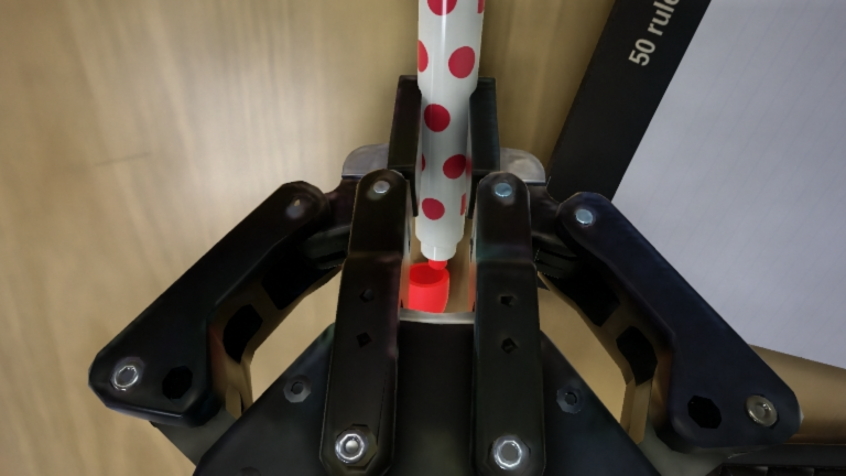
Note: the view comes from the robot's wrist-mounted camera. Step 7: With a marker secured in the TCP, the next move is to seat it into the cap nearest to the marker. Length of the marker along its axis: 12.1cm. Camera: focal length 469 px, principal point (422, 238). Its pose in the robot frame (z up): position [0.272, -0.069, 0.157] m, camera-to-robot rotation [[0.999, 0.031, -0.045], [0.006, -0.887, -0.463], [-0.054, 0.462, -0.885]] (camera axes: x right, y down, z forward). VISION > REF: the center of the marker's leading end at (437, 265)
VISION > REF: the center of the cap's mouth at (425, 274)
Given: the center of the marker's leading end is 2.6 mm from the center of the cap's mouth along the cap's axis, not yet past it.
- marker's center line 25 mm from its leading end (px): (440, 209)
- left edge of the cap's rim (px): (407, 274)
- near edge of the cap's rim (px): (425, 284)
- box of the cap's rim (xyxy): [408, 265, 443, 284]
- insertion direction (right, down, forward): [-0.01, 0.89, 0.46]
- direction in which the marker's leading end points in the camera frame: [-0.02, 0.80, 0.61]
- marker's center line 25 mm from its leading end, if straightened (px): (439, 203)
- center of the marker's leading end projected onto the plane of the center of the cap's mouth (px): (437, 271)
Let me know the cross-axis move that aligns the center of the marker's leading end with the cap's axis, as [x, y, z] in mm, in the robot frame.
[-4.2, 0.0, 2.3]
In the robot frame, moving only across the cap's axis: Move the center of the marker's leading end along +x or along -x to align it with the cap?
-x
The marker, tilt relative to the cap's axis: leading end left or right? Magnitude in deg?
left, 1 degree
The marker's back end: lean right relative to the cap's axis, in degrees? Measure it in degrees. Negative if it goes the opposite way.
1
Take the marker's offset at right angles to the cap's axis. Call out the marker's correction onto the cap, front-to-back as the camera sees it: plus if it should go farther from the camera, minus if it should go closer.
-2 mm
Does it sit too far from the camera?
Yes.
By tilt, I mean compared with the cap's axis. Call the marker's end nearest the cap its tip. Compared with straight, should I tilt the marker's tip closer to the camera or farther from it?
Closer to the camera.
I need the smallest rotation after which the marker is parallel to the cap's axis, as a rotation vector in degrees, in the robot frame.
[-10, 0, 1]
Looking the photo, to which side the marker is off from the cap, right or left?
Right
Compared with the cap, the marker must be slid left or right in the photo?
Left
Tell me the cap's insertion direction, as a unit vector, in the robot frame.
[0.00, -1.00, 0.00]
